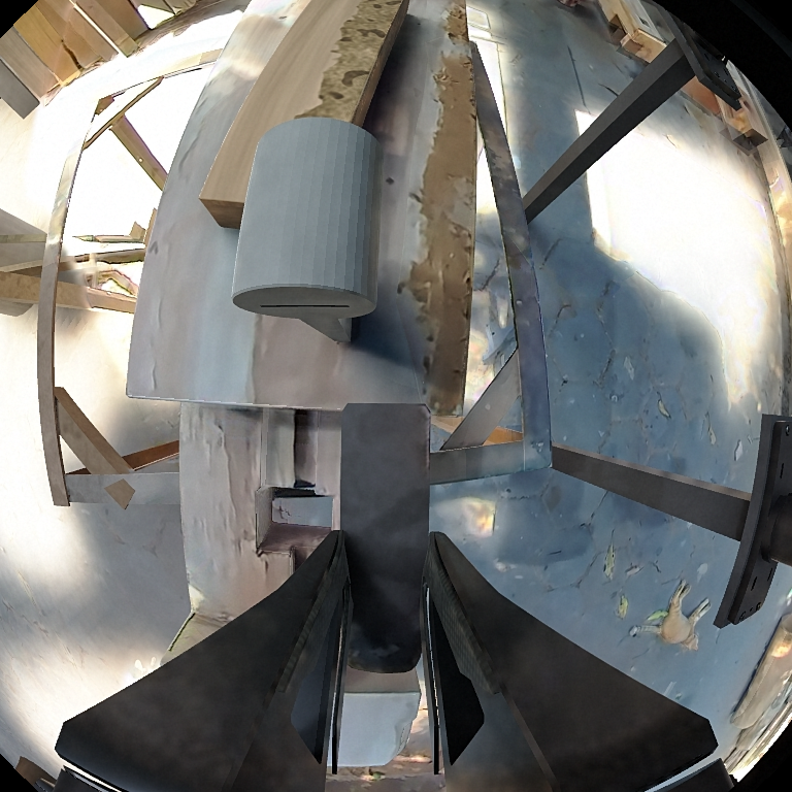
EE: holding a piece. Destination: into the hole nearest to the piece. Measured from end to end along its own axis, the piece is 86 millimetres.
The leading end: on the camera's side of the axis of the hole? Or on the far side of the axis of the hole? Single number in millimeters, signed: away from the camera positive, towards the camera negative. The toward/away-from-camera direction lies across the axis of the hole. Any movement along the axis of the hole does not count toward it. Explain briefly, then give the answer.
Leading end at (386, 402), hole at (303, 305)
Gap along the axis ≈ 24.8 mm
Pushed straight in, it lands at (390, 305)
Its miss has a component of 3.9 px towards the camera
Scale that way ≈ 0.86 px/mm
Offset = 3.9 / 0.86 = 4.5 mm
Final answer: -4.5

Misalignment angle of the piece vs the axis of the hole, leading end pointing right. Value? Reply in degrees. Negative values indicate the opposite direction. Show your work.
Leading end at (386, 402)
50 mm back along its center line: (383, 582)
If it were straight, that would be at (381, 582)
The difference has a component of 2.3 px right
At about 3.59 px/mm, that's 2.3 / 3.59 = 0.6 mm
Its rear end leans asin(0.6 / 50) = 1° that way, so its leading end points left
Final answer: -1

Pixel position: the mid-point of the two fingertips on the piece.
(384, 551)

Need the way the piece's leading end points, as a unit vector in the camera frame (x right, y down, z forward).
[0.02, -1.00, -0.01]
